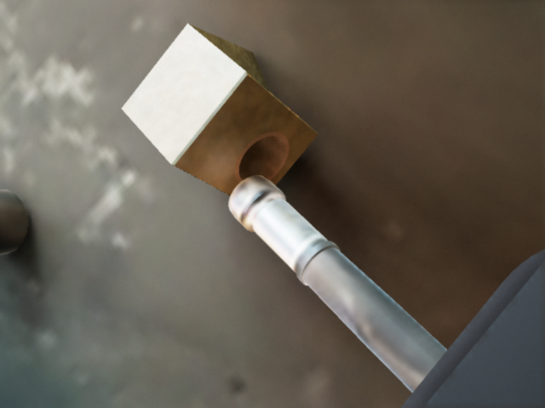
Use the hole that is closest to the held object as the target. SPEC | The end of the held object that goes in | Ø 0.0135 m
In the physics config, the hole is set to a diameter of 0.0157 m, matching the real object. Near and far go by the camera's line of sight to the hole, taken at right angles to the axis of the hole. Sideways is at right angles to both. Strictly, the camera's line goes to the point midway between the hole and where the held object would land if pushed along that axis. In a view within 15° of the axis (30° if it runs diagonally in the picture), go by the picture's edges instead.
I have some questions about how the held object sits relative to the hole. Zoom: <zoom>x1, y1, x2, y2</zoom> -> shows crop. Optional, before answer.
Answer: <zoom>120, 30, 390, 300</zoom>
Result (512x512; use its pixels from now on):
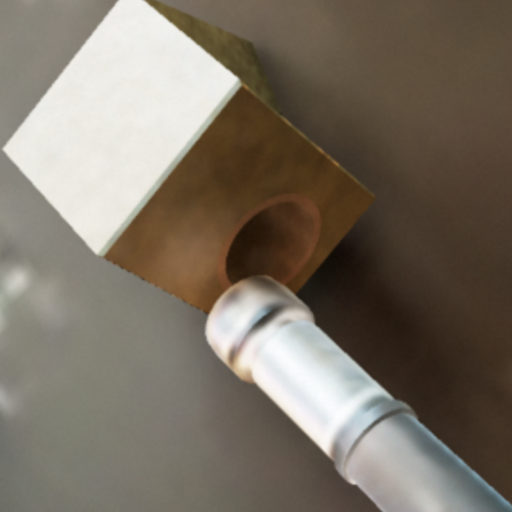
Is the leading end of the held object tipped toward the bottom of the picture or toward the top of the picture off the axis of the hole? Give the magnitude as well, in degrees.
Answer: Down, 1 deg
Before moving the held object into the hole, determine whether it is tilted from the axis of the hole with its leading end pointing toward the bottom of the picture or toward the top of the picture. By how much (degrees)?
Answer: Down, 1 deg
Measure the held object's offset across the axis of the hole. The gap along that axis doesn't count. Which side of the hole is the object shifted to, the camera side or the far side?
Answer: The camera side, 3.7 mm.
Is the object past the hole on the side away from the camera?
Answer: No
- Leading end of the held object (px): [239, 309]
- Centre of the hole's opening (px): [270, 247]
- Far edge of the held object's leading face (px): [260, 328]
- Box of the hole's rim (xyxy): [225, 201, 313, 292]
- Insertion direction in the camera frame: [-0.58, -0.58, 0.57]
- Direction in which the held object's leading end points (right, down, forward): [-0.59, -0.56, 0.58]
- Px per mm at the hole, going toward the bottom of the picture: 6.8
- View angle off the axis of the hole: 52 deg
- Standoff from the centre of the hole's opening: 6.9 mm
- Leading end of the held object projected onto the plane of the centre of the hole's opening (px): [213, 282]
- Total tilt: 1 deg
